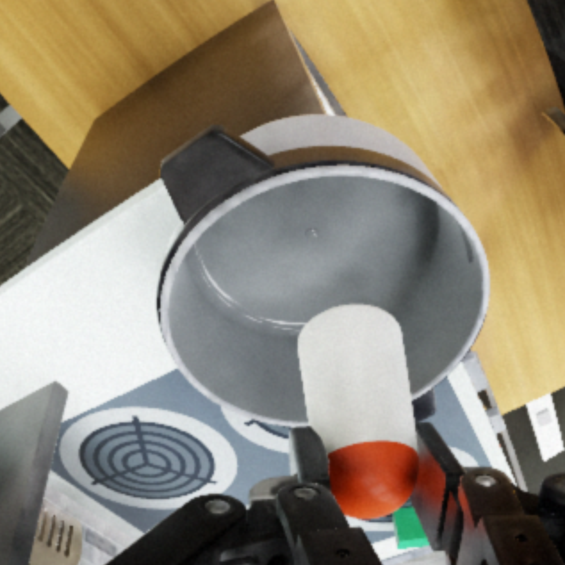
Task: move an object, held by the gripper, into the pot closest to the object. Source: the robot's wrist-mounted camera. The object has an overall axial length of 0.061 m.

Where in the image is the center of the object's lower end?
[348, 335]

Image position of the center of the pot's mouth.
[329, 322]

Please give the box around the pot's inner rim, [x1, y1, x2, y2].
[168, 176, 484, 423]

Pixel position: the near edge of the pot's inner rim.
[297, 181]

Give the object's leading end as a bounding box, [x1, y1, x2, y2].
[298, 301, 398, 365]

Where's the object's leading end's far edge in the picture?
[353, 364]

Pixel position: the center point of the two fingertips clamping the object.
[359, 454]

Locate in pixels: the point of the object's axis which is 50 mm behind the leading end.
[368, 477]

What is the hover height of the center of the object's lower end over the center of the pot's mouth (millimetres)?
23.6 mm

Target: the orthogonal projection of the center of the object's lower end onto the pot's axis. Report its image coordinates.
[338, 368]

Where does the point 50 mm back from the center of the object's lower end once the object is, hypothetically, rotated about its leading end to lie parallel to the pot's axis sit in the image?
[373, 464]

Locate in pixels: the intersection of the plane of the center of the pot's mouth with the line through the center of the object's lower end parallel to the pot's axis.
[338, 289]

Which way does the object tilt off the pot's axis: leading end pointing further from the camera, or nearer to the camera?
nearer

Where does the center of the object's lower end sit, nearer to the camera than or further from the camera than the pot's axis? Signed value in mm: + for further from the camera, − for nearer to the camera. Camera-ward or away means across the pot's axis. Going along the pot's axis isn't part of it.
-14.4

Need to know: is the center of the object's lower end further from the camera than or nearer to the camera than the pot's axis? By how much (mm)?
nearer, 14.4 mm

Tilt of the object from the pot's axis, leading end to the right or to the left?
right

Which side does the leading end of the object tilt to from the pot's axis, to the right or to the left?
right

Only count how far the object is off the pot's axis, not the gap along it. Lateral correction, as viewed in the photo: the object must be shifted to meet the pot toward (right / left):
Left

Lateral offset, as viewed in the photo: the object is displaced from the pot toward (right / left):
Right

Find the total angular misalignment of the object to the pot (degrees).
8°
